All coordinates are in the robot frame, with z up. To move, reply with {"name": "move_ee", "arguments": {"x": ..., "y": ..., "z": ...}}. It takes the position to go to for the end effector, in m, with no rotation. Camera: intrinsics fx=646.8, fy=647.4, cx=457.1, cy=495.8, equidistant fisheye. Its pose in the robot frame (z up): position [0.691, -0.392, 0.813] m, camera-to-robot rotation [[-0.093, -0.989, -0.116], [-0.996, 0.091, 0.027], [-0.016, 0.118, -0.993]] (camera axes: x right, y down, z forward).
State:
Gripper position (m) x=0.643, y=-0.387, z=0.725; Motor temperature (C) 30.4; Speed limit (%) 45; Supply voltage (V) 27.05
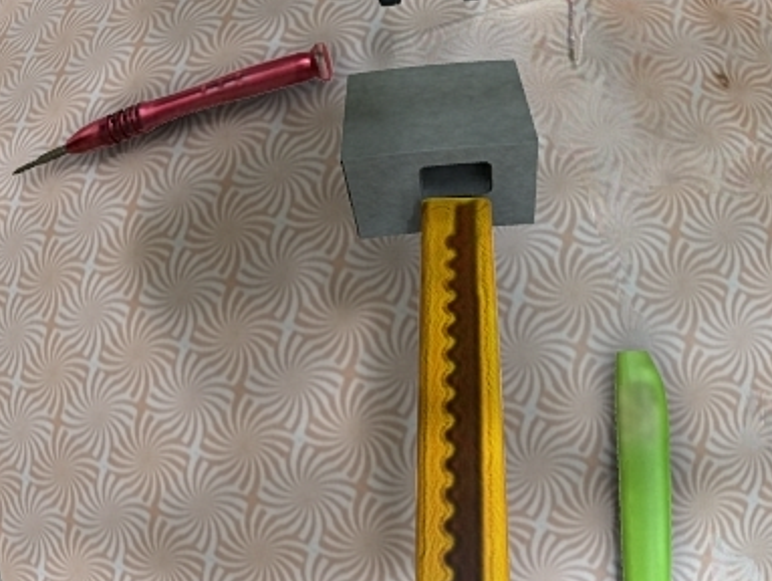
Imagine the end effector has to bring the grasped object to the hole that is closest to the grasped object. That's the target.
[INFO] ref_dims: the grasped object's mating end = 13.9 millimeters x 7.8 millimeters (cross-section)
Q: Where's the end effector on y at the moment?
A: -0.387 m

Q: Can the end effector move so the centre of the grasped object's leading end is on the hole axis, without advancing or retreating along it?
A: {"name": "move_ee", "arguments": {"x": 0.646, "y": -0.388, "z": 0.730}}
